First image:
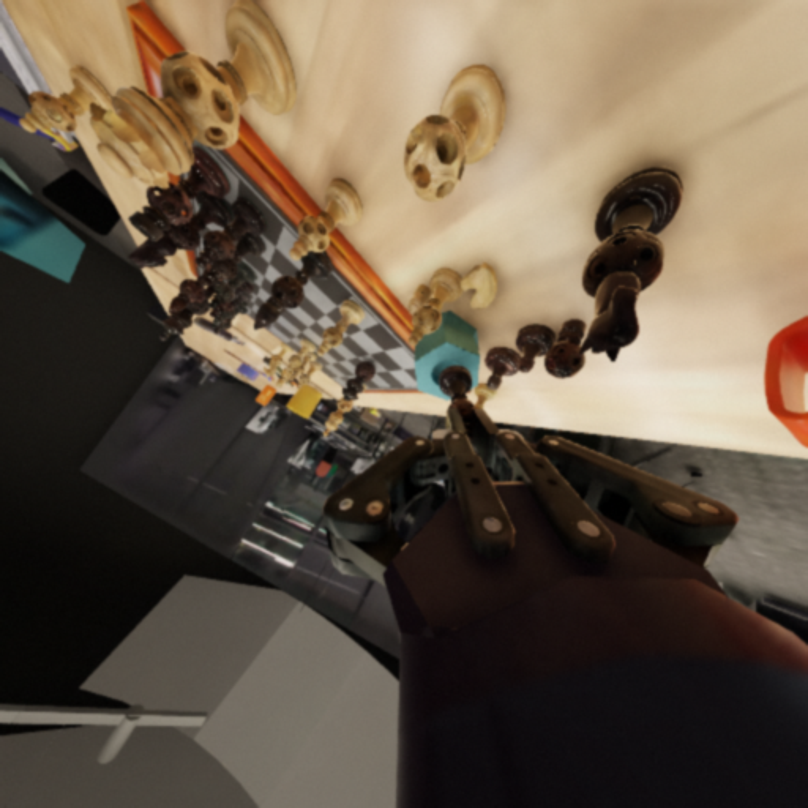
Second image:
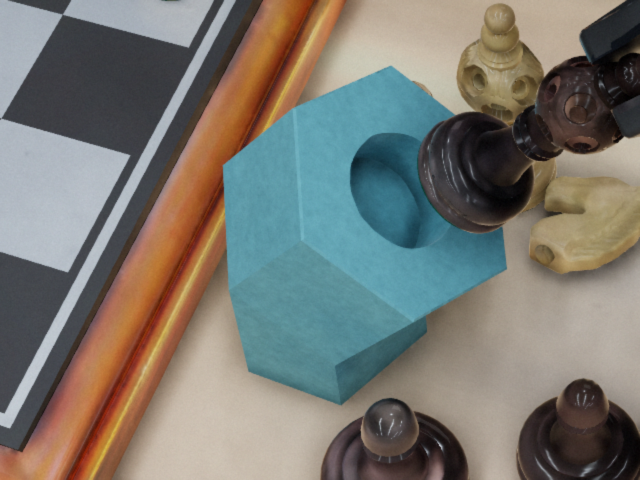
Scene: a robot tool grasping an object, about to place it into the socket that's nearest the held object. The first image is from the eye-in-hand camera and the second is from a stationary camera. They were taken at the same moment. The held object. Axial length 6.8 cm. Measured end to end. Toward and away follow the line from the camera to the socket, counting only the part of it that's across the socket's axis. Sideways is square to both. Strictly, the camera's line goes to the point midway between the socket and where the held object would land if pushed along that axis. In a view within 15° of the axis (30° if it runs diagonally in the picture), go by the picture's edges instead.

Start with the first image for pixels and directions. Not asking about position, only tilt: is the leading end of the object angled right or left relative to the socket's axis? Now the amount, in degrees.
Left, 1 degree

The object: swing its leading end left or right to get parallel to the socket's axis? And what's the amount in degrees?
Right, 1 degree

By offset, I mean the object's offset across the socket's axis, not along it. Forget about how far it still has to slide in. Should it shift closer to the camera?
No

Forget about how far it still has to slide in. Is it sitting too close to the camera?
Yes

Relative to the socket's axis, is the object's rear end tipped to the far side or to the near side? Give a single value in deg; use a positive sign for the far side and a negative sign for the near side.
-1
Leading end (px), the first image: (454, 379)
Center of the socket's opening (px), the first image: (447, 374)
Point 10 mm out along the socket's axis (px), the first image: (448, 381)
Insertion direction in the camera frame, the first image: [0.05, -0.67, 0.74]
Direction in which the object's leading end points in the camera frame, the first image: [0.04, -0.65, 0.76]
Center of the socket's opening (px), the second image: (403, 189)
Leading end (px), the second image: (465, 177)
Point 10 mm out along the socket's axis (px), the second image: (426, 173)
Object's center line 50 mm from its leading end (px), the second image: (605, 91)
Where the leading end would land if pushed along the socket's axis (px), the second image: (429, 200)
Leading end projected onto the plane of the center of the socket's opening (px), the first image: (452, 369)

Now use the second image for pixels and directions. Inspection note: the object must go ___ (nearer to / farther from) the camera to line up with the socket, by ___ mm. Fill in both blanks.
Nearer to, 5 mm
